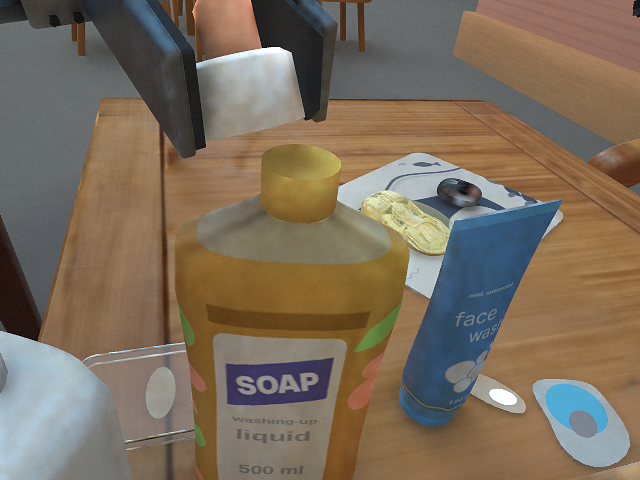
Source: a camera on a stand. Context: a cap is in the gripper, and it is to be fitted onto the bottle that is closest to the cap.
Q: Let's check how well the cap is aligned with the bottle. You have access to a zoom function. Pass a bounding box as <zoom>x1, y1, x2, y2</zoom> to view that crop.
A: <zoom>110, 0, 390, 280</zoom>
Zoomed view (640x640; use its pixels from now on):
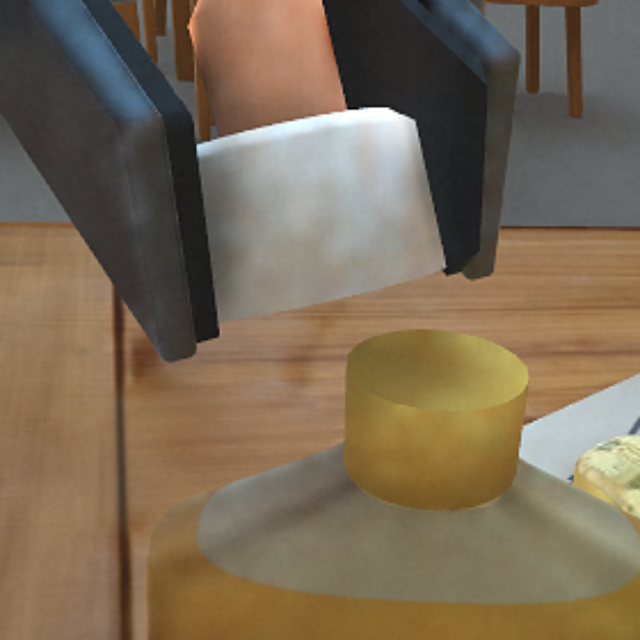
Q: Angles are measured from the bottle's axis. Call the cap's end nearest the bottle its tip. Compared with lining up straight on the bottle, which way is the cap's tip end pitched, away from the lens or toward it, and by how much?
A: Toward the lens, 17°
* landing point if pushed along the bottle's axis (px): [324, 376]
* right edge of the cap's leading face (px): [447, 265]
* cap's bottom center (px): [325, 292]
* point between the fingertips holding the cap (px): [337, 209]
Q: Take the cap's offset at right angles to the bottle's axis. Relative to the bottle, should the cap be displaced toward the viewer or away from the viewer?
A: Away from the viewer
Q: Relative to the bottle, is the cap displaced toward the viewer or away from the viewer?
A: Toward the viewer
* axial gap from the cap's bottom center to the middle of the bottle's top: 11.6 mm
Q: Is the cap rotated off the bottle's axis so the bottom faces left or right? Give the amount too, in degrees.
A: right, 16°
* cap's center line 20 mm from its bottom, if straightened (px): [328, 125]
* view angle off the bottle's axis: 64°
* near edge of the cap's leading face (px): [305, 306]
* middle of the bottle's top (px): [438, 367]
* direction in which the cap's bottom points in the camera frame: [0.21, 0.92, 0.32]
